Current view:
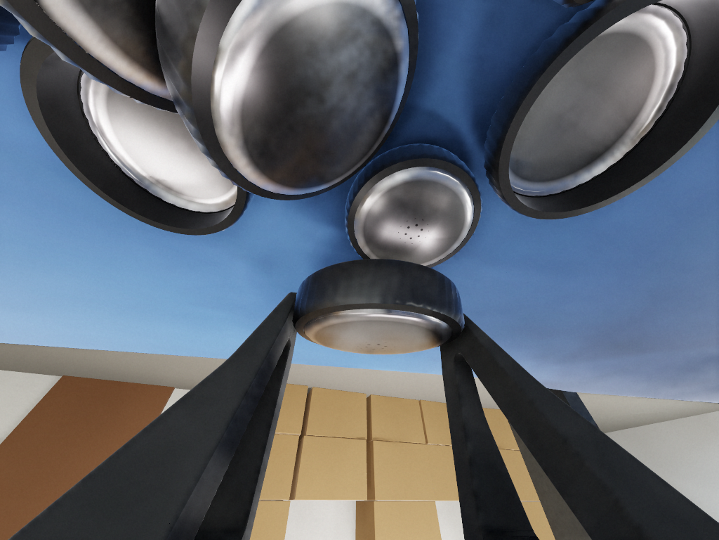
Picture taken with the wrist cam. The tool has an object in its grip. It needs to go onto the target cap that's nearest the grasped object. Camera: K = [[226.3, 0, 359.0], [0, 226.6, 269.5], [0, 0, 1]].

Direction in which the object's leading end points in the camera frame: [0.04, -0.85, 0.53]
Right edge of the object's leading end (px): (457, 297)
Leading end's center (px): (376, 301)
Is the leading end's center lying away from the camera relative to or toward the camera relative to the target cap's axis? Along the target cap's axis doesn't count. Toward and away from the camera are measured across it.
Away
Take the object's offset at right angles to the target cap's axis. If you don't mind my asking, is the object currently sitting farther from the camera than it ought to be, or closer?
farther
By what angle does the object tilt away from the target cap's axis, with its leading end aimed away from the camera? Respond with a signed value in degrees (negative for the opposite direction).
-13.0
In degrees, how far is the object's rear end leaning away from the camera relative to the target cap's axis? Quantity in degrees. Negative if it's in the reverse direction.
13.0
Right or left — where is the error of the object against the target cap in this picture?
Left
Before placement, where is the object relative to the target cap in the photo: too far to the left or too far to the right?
It's too far to the left.
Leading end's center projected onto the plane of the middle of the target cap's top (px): (373, 257)
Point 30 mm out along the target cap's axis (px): (430, 286)
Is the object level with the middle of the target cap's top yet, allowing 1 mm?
No
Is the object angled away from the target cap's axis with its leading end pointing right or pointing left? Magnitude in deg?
Right, 5.3°
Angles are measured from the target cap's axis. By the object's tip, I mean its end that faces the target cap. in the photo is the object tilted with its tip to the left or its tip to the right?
right
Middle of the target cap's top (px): (413, 231)
